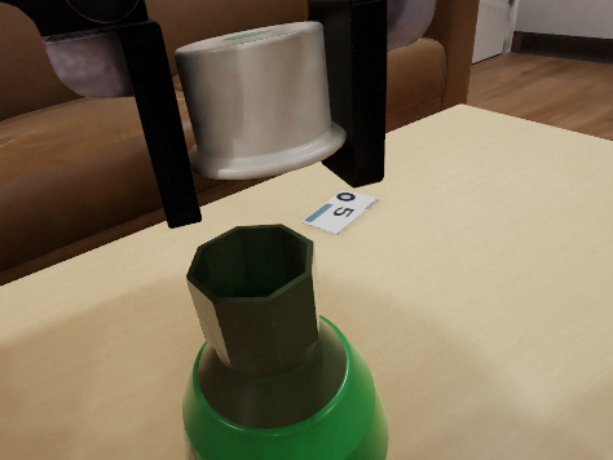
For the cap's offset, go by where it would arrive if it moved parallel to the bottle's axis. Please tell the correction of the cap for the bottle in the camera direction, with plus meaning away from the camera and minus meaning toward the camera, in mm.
-15.9 mm
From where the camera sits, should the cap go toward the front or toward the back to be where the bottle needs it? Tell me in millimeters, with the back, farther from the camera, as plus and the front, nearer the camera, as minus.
-15.9 mm
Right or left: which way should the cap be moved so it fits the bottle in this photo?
left
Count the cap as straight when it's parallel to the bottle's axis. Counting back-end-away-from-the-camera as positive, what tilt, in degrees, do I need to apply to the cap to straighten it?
-5.5 degrees
